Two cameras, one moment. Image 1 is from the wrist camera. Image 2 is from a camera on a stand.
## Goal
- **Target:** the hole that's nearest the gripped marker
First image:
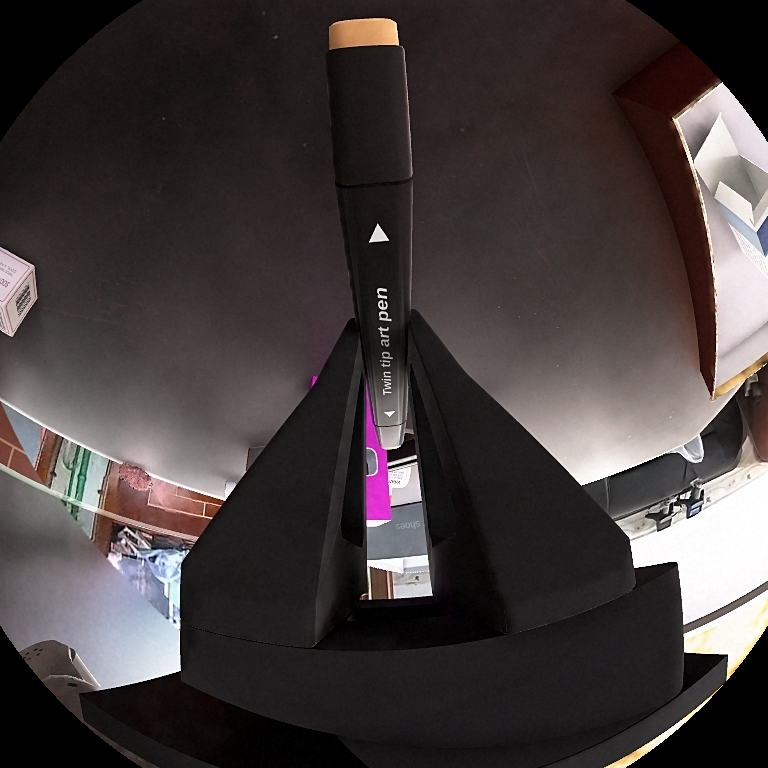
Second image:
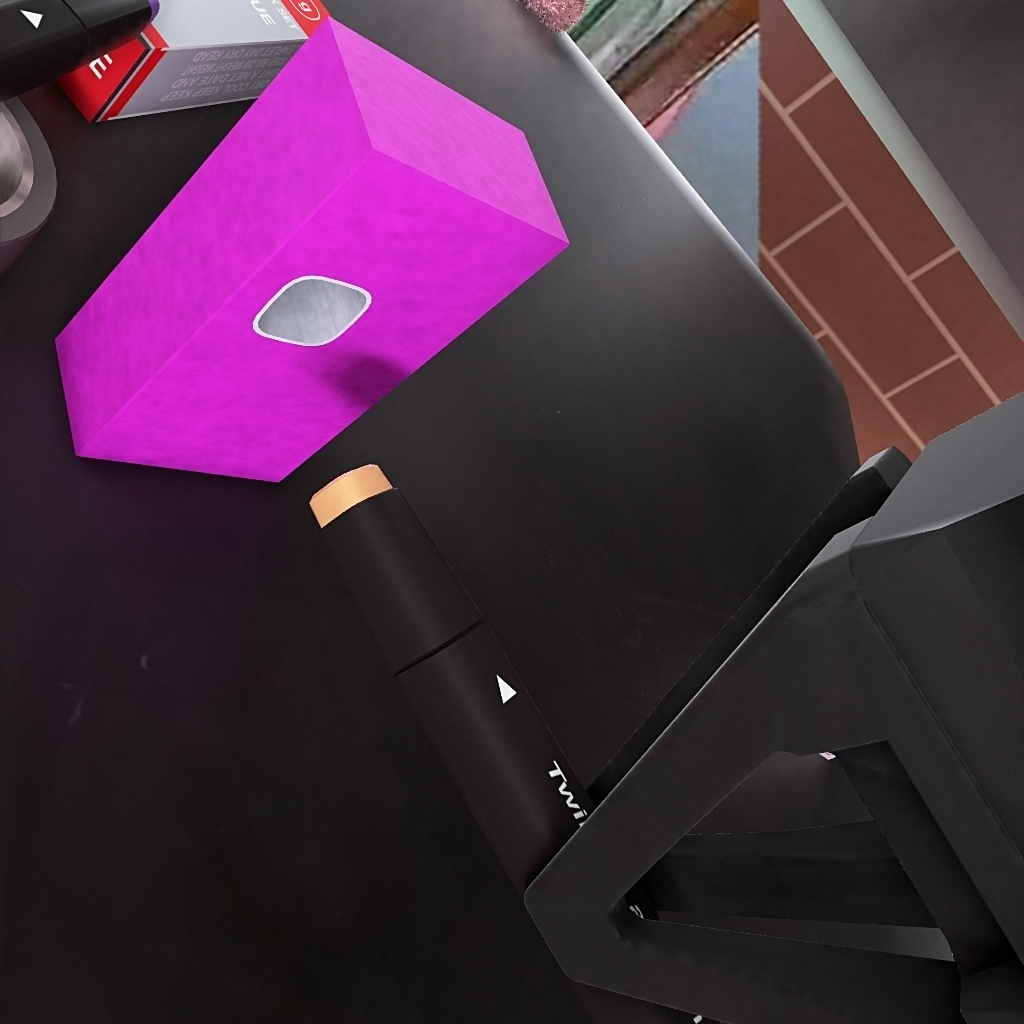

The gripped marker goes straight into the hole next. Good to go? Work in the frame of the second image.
No. Tilt the gripped marker's rear end 14.0 degrees left and 16.4 degrees to the near side, pivoting on its leading end. Move the gripped marker 3 mm right and 3 mm to the far side. Then guide it straight in.
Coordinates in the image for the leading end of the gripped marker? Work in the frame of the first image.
x=390, y=439
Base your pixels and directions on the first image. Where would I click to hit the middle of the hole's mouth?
x=363, y=461
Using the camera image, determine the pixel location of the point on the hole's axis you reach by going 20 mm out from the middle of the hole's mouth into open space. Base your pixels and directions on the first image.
x=373, y=449
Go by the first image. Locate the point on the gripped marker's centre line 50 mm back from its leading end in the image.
x=386, y=382
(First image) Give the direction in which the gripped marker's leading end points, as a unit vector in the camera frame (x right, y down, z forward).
[0.04, 0.55, 0.83]
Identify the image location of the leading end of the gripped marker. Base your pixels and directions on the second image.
x=341, y=481
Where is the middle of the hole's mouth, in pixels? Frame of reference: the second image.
x=312, y=312
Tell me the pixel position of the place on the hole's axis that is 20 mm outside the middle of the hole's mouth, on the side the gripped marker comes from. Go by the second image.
x=341, y=411
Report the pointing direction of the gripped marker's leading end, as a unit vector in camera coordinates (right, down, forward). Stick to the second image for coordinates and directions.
[-0.51, -0.86, 0.04]
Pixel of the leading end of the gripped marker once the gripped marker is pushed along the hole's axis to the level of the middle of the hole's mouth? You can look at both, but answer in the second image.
x=292, y=306
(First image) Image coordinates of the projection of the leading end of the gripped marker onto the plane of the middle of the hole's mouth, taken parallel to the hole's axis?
x=370, y=461
